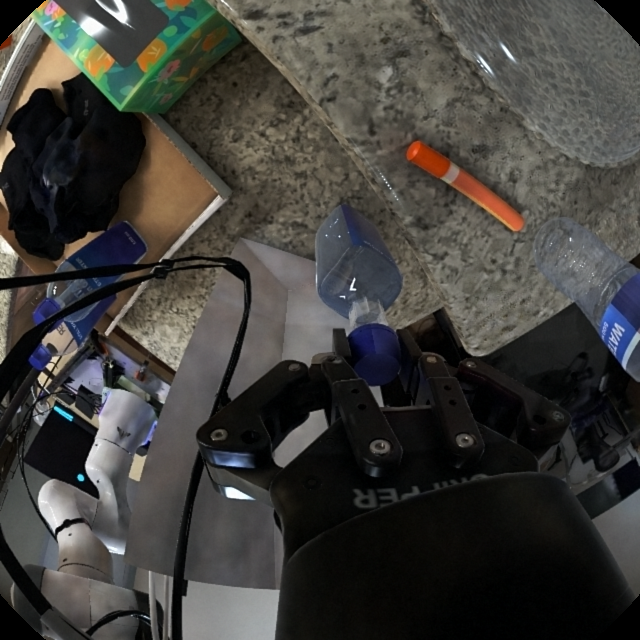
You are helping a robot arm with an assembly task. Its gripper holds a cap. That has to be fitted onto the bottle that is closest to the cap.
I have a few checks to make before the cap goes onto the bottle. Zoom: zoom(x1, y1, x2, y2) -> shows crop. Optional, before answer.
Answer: zoom(260, 210, 440, 390)
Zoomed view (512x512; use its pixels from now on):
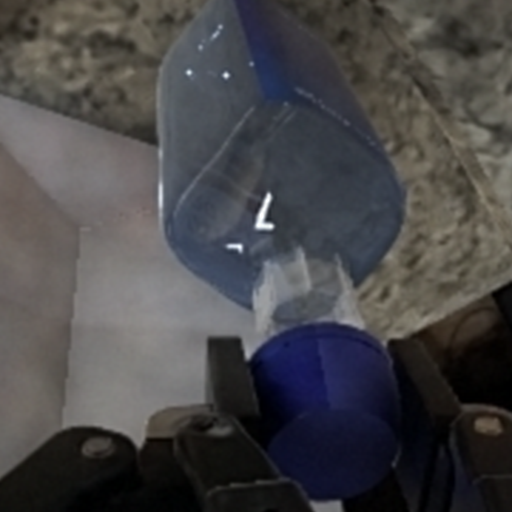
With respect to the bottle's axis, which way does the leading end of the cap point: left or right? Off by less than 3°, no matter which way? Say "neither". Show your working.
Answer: Leading end at [316, 381]
20 mm back along its center line: [330, 452]
If it were straight, that would be at [330, 455]
The difference has a component of 0.1 px left
At about 5.38 px/mm, that's 0.1 / 5.38 = 0.0 mm
Its back end leans asin(0.0 / 20) = 0° that way
Final answer: neither
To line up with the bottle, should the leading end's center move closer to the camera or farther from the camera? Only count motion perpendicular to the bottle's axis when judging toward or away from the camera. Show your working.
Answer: Leading end at [316, 381], bottle at [312, 328]
Gap along the axis ≈ 32.6 mm
Pushed straight on, it lands at [297, 284]
Its miss has a component of 46.5 px closer to the camera
Scale that way ≈ 3.24 px/mm
Offset = 46.5 / 3.24 = 14.4 mm
Final answer: Farther
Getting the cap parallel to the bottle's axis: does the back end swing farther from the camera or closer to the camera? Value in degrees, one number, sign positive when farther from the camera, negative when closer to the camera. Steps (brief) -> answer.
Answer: If it were straight, the cap would be seen about 45° from end-on
It's seen about 42° from end-on
Its back end leans 45 - 42 = 3° closer to the camera, so its leading end points farther from the camera
Final answer: +3
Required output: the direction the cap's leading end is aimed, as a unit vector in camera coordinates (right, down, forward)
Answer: [0.01, -0.60, 0.80]
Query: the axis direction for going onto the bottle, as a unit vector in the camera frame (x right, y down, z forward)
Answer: [-0.01, -0.63, 0.78]
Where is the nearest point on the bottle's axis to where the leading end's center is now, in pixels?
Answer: [332, 426]
